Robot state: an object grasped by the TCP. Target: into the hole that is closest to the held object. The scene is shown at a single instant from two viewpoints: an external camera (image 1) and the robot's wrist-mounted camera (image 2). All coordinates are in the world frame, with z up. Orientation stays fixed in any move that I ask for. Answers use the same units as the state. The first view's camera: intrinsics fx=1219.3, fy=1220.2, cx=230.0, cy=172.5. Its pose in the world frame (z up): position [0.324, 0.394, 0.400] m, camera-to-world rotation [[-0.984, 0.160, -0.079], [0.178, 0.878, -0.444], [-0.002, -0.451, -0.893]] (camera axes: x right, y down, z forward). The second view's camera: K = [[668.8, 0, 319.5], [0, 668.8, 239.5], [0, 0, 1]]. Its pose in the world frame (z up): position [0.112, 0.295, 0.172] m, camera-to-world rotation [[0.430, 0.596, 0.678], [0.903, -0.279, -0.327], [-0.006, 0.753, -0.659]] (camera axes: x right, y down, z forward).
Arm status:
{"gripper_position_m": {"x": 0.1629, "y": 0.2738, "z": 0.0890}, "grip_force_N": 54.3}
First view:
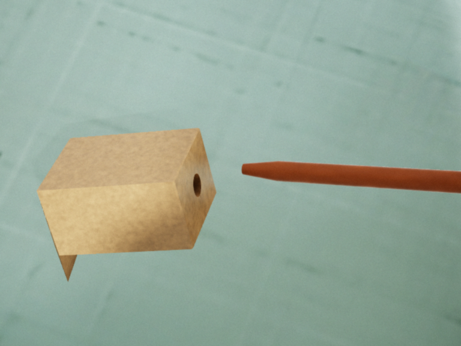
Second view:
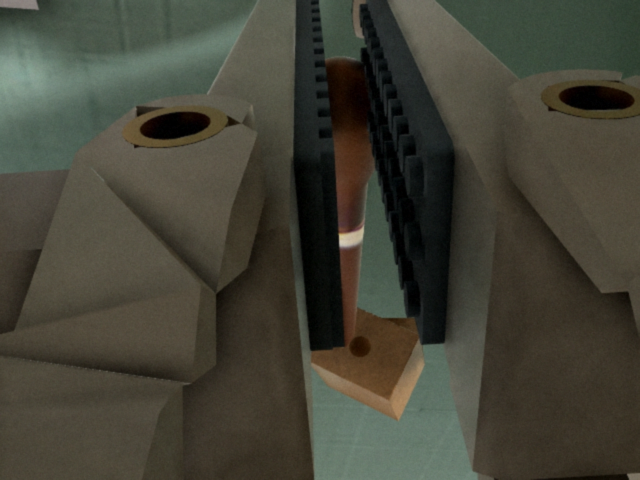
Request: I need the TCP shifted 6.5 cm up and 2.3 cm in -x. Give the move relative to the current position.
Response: {"x": -0.0230, "y": 0.0000, "z": 0.0650}
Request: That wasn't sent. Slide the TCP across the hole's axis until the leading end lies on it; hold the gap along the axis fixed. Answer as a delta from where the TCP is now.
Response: {"x": 0.0003, "y": 0.0036, "z": -0.0022}
